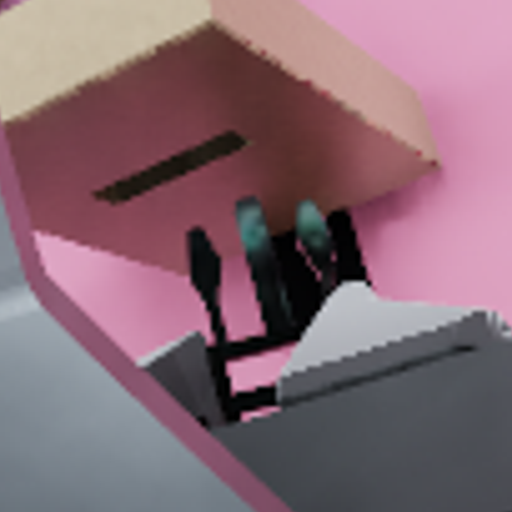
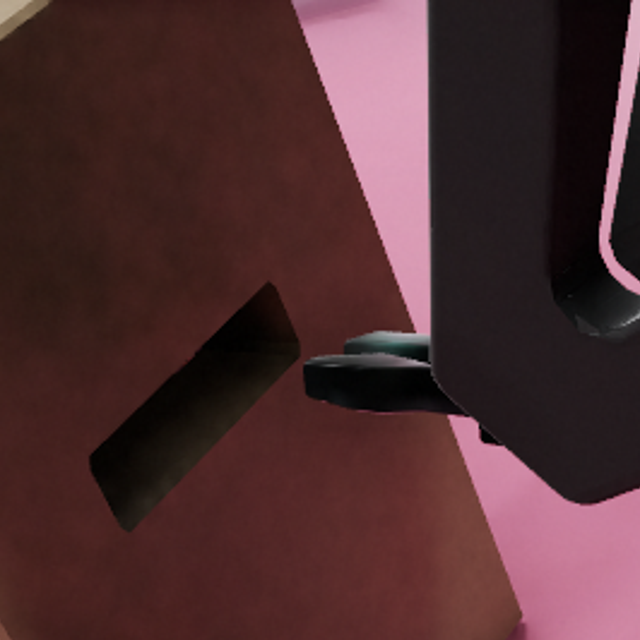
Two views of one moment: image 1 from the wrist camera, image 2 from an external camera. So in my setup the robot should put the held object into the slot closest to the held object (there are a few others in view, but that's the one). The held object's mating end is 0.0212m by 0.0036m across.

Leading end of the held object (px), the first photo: (245, 200)
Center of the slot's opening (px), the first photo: (171, 169)
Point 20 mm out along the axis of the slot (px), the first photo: (203, 293)
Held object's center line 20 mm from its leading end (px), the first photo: (279, 329)
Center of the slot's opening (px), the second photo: (201, 403)
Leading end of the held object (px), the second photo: (355, 354)
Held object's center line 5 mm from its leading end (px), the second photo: (403, 358)
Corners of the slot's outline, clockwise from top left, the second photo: (84, 460), (271, 277), (303, 352), (125, 537)
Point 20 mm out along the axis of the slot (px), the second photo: (393, 422)
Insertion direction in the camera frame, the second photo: [-0.72, -0.12, 0.69]
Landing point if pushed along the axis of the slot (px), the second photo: (275, 349)
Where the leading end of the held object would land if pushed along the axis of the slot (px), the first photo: (230, 146)

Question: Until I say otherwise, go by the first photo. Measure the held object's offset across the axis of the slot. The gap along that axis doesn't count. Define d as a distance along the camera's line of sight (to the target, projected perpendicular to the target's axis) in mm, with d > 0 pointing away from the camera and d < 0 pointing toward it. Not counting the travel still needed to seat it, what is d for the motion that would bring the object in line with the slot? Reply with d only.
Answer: 3

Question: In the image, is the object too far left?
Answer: No

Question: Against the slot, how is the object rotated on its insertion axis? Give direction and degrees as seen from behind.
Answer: Clockwise 24°

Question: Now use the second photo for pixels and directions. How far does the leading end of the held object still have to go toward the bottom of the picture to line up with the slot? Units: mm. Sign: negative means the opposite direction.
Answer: 5
